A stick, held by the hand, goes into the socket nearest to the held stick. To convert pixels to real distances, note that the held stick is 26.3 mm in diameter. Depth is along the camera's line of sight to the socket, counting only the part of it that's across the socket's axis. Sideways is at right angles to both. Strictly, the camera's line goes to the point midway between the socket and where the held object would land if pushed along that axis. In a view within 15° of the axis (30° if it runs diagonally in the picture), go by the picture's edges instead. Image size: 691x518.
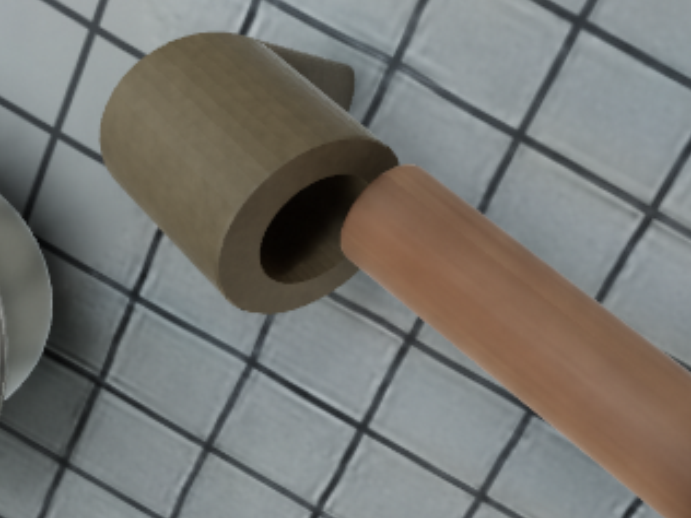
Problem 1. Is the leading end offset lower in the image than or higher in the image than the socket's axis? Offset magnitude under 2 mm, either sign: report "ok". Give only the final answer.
higher
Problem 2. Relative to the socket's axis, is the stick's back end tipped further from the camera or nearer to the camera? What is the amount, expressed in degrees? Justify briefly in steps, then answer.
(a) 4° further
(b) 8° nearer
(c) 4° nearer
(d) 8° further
If it were straight, the stick would be seen about 57° from end-on
It's seen about 65° from end-on
Its back end leans 65 - 57 = 8° further from the camera, so its leading end points nearer to the camera
Answer: d
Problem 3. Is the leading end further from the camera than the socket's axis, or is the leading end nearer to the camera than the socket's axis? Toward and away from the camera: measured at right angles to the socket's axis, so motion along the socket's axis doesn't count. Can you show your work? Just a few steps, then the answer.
Leading end at (379, 208), socket at (320, 230)
Gap along the axis ≈ 4.4 mm
Pushed straight in, it lands at (367, 197)
Its miss has a component of 10.6 px further from the camera
Scale that way ≈ 2.64 px/mm
Offset = 10.6 / 2.64 = 4.0 mm
Answer: further
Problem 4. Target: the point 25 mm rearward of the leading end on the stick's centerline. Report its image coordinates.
(463, 274)
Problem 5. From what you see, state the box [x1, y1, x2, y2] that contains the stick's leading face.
[336, 160, 419, 254]
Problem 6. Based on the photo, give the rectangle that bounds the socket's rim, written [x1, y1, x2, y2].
[259, 174, 374, 283]
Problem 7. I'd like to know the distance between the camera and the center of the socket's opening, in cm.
15.4 cm
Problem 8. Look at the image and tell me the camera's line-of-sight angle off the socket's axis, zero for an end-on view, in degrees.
55°
